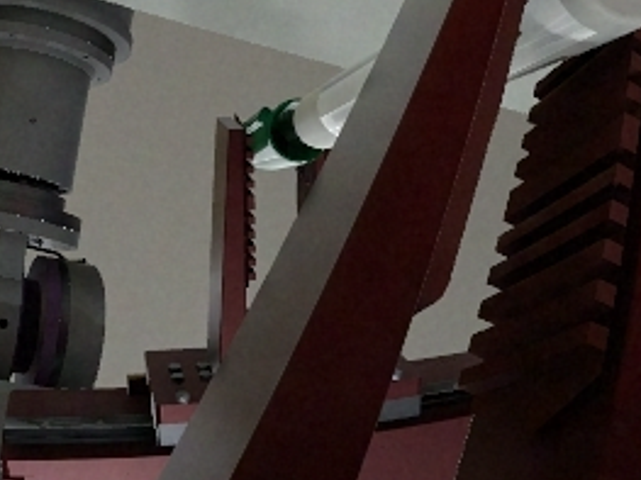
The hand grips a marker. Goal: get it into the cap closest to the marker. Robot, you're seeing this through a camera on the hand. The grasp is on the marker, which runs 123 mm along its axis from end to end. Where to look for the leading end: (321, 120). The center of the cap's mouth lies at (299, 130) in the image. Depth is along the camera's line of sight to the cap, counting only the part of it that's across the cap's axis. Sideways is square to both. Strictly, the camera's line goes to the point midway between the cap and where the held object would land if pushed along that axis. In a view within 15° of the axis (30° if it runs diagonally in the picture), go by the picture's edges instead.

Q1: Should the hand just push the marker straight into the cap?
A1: No. Shift the marker 2.0 mm toward the viewer. Then push it straight in.
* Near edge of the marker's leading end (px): (296, 134)
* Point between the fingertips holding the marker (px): (543, 8)
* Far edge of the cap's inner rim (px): (324, 116)
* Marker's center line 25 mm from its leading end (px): (351, 105)
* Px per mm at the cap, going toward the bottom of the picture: 4.1
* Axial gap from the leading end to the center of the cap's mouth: 13.2 mm
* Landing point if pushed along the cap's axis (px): (307, 128)
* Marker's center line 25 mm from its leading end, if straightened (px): (352, 103)
